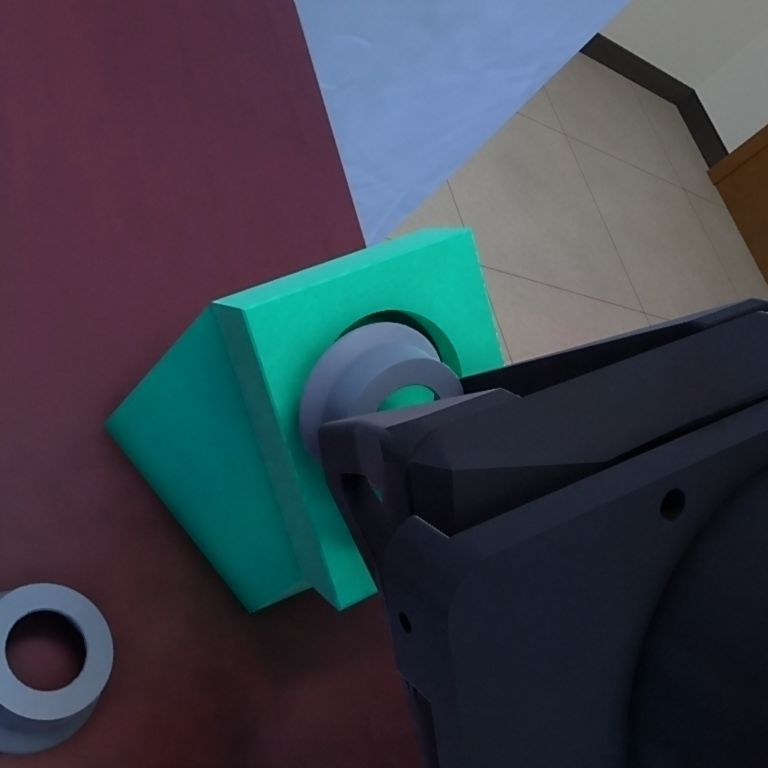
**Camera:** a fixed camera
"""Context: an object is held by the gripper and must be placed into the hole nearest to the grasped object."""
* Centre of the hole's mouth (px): (392, 391)
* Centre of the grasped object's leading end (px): (373, 401)
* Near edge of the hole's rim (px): (321, 366)
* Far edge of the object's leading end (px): (434, 420)
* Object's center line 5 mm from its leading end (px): (384, 409)
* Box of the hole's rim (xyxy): [316, 309, 462, 470]
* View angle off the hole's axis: 28°
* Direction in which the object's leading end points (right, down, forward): [-0.51, -0.33, 0.80]
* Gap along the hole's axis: 6.3 mm
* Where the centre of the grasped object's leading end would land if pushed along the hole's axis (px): (361, 397)

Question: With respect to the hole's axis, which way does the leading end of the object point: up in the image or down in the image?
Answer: Up

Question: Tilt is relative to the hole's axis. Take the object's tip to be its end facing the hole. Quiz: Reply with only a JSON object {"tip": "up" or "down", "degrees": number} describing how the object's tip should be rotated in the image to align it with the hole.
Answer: {"tip": "down", "degrees": 9}

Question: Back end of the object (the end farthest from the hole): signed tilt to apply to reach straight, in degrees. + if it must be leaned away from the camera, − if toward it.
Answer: -10°

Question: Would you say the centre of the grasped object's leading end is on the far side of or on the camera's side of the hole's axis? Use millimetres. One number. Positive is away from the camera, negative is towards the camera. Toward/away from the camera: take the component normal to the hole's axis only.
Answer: -7.0

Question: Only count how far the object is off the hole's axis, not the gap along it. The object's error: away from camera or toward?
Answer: Toward the camera.
